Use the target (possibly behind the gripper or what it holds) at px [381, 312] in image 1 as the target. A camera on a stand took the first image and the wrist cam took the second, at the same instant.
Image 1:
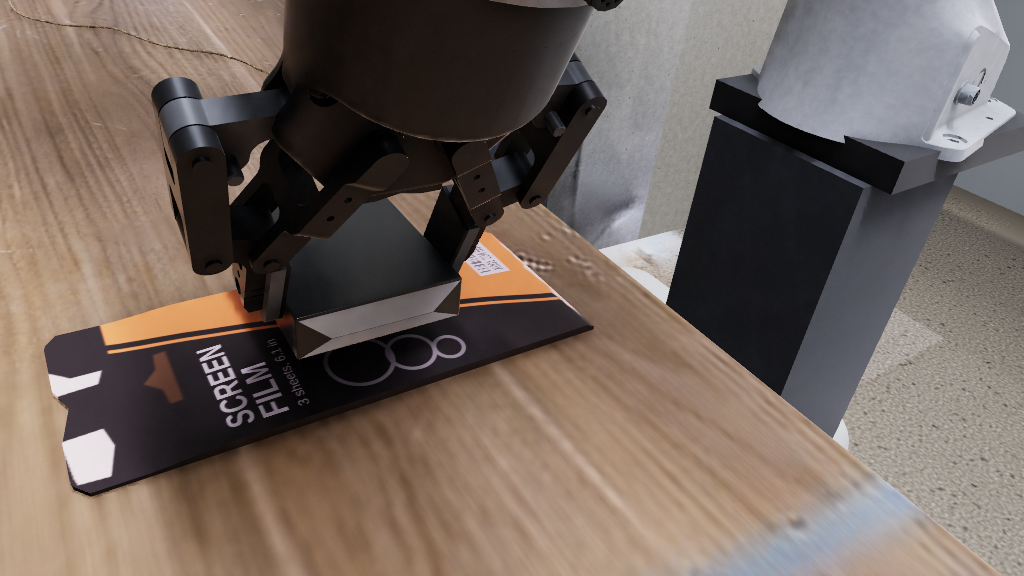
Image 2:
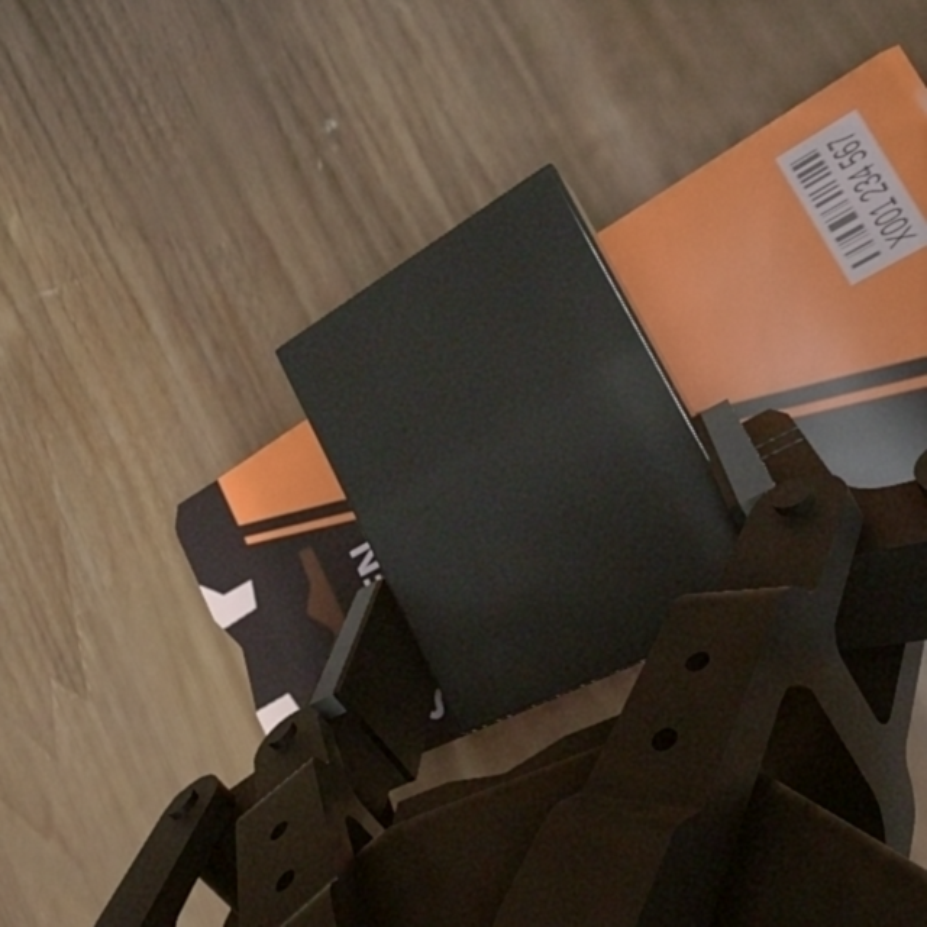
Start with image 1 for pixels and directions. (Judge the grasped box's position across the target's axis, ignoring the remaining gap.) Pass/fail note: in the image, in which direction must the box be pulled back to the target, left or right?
Right

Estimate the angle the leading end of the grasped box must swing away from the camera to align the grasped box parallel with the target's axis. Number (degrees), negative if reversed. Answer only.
-1

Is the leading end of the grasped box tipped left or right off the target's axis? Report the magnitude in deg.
left, 1°

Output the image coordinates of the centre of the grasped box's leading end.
(340, 277)

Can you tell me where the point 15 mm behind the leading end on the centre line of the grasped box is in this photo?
(340, 248)

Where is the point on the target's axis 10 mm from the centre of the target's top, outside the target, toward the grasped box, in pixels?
(381, 293)

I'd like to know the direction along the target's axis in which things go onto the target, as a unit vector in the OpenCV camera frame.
[-0.10, 0.82, 0.56]

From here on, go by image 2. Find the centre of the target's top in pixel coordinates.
(624, 445)

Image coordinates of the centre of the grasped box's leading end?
(529, 456)

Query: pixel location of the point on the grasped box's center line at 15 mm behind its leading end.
(509, 460)

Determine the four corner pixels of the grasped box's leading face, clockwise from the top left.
(318, 355), (571, 187), (786, 578), (490, 704)

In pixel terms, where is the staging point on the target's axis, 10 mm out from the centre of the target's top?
(617, 447)

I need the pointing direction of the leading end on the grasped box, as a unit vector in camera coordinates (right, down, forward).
[0.34, -0.06, 0.94]

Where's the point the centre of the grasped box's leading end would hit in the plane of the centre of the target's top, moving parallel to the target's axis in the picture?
(551, 453)

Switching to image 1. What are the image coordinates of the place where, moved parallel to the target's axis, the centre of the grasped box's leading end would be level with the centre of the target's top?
(342, 313)

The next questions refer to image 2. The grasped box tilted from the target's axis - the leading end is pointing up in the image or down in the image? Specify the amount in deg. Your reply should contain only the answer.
up, 1°
